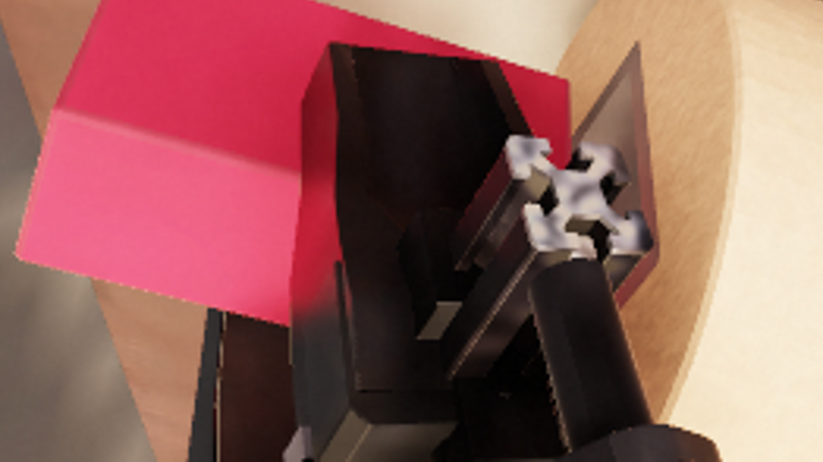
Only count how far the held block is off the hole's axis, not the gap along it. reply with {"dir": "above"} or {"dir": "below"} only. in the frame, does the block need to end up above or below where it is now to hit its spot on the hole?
{"dir": "above"}

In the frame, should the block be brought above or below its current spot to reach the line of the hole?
Above

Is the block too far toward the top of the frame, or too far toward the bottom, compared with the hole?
Too far toward the bottom

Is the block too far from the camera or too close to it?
Too far from the camera, by 7.7 mm.
